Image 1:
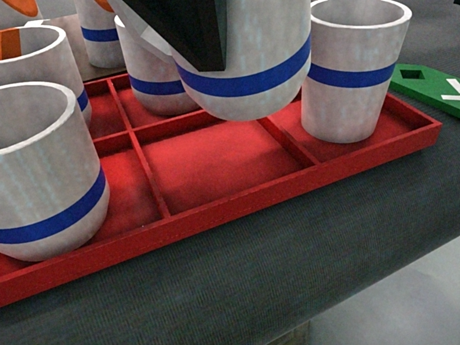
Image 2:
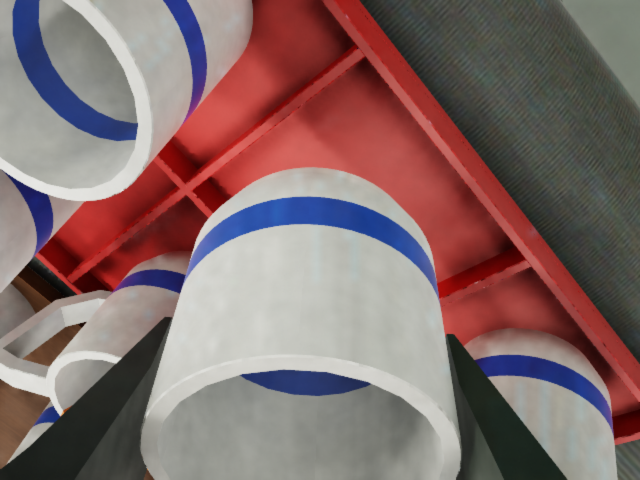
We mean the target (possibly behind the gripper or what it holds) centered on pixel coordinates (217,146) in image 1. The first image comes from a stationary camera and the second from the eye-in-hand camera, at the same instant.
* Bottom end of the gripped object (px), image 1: [247, 83]
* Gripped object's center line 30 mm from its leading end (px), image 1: [236, 22]
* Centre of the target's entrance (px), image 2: [350, 223]
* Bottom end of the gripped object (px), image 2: [314, 250]
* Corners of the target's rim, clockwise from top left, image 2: [190, 190], [365, 55], [527, 260], [338, 345]
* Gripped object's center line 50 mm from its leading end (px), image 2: [302, 423]
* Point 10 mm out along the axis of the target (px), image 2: [341, 242]
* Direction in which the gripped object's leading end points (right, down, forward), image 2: [0.04, -0.63, 0.78]
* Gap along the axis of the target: 39.3 mm
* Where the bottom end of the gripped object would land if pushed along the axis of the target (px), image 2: [353, 172]
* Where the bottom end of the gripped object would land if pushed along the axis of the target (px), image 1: [249, 151]
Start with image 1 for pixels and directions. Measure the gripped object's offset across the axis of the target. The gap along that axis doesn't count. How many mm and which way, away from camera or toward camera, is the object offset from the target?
6.5 mm toward the camera.
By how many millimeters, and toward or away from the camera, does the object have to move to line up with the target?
6.5 mm away from the camera.
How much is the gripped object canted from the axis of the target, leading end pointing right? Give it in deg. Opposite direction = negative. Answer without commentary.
7.5
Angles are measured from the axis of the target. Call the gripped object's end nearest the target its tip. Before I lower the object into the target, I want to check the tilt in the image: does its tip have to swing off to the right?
No
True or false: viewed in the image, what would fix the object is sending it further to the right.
False
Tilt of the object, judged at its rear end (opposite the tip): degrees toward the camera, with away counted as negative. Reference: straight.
12.4°
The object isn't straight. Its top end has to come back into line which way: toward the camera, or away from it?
away
